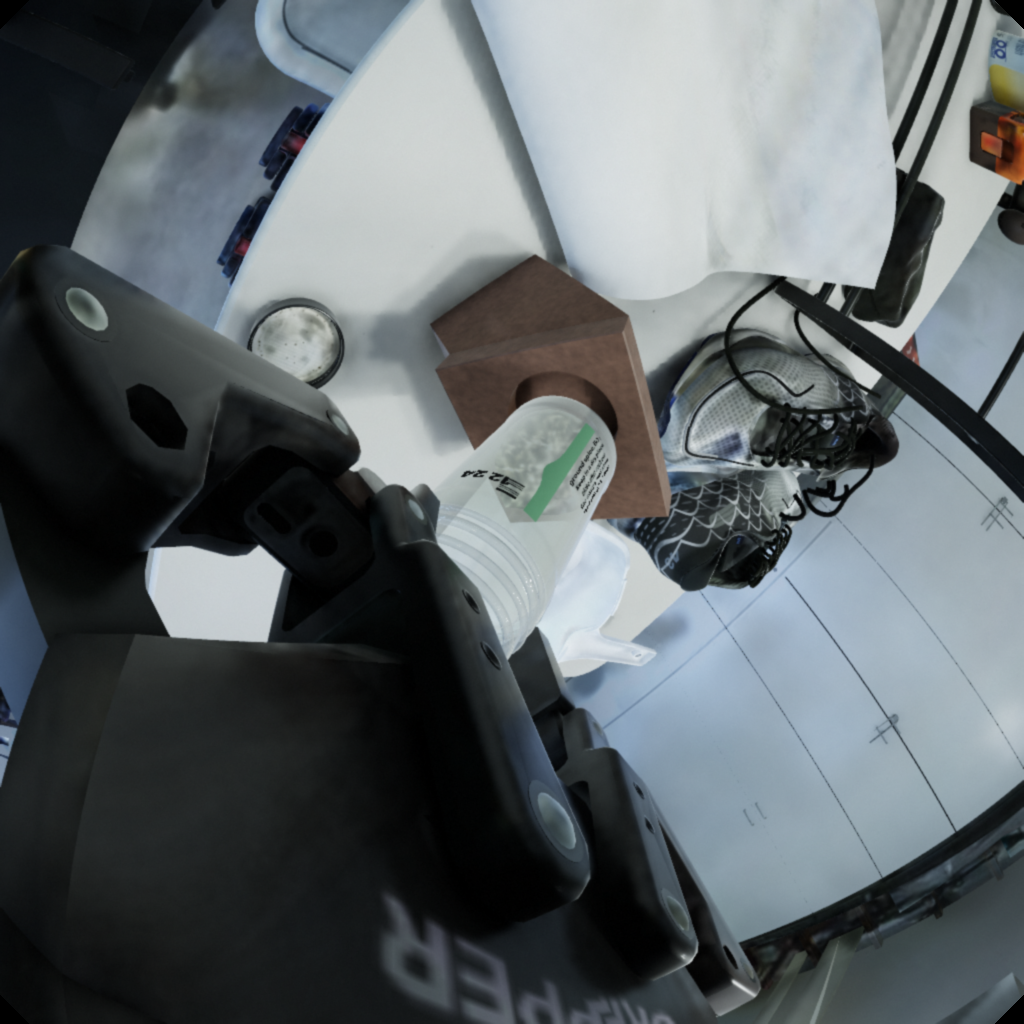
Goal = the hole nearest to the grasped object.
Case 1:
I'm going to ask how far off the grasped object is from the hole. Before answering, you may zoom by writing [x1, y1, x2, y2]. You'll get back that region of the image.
[290, 260, 670, 640]
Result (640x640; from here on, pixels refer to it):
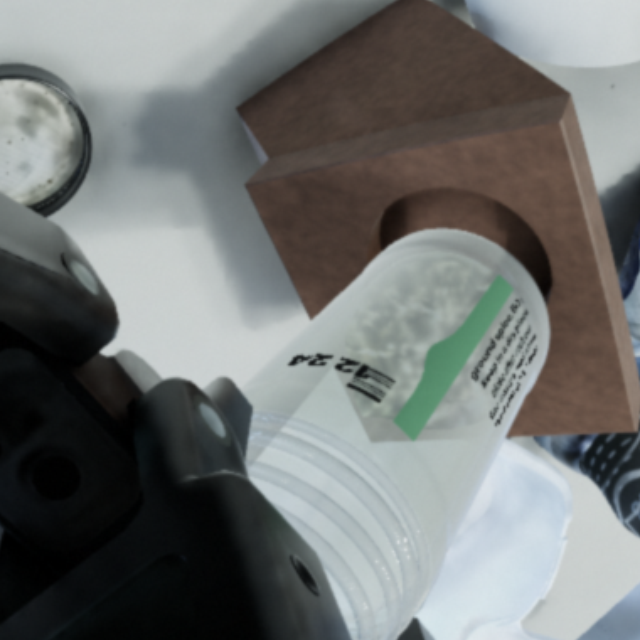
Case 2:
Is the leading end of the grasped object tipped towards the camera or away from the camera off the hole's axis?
Away
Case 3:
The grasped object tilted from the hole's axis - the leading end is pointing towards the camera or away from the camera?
Away
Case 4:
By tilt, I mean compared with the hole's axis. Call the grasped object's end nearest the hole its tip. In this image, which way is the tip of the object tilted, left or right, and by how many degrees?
Right, 7 degrees
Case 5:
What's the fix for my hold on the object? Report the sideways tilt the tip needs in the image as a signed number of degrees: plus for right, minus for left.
-7°
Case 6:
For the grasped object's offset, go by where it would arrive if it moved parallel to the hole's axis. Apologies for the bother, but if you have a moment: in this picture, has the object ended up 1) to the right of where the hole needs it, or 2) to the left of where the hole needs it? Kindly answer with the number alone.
1
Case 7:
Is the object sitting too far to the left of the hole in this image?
No
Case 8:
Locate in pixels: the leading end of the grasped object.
(455, 319)
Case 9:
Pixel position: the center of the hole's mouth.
(457, 272)
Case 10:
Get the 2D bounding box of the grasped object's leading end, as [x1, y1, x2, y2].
[365, 226, 551, 404]
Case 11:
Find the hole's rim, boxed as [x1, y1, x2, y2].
[367, 187, 551, 346]
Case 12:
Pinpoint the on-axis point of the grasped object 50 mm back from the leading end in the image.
(374, 428)
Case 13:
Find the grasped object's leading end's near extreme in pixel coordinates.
(493, 239)
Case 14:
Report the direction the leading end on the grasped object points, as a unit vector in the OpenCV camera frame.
[0.39, -0.52, 0.76]
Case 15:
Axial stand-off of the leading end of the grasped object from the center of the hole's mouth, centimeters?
1.81 cm
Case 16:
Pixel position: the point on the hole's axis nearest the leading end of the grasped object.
(439, 312)
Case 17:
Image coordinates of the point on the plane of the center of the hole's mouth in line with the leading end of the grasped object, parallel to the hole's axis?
(472, 278)
